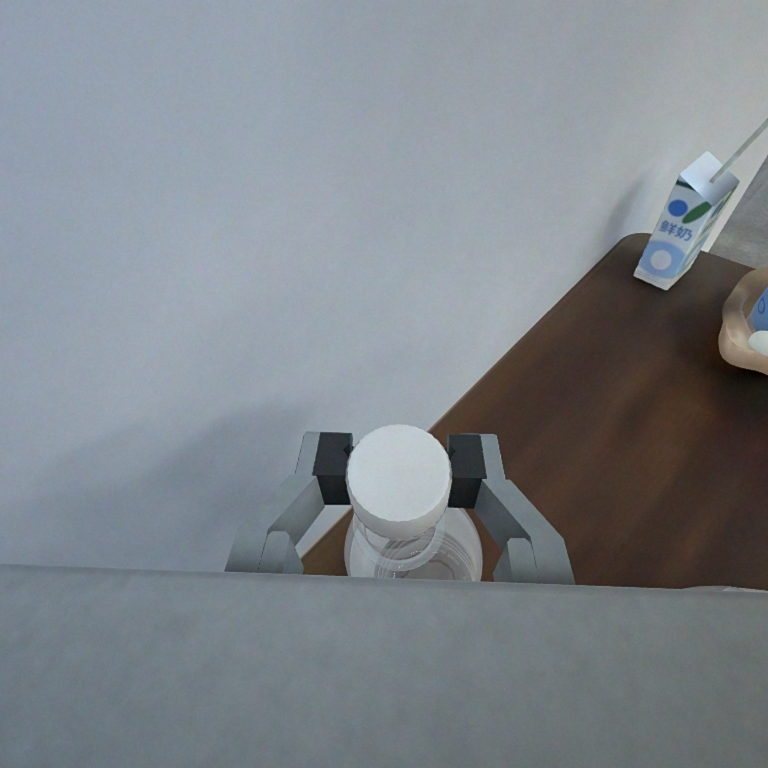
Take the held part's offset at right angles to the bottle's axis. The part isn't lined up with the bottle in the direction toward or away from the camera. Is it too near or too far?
Too far
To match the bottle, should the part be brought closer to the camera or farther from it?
Closer
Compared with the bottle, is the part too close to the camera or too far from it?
Too far
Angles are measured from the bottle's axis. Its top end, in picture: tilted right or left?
right
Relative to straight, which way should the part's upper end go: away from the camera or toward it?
Its upper end should go away from the camera.
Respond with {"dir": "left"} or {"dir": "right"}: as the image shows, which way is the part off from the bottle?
{"dir": "right"}
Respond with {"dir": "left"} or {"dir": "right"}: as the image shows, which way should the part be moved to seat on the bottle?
{"dir": "left"}
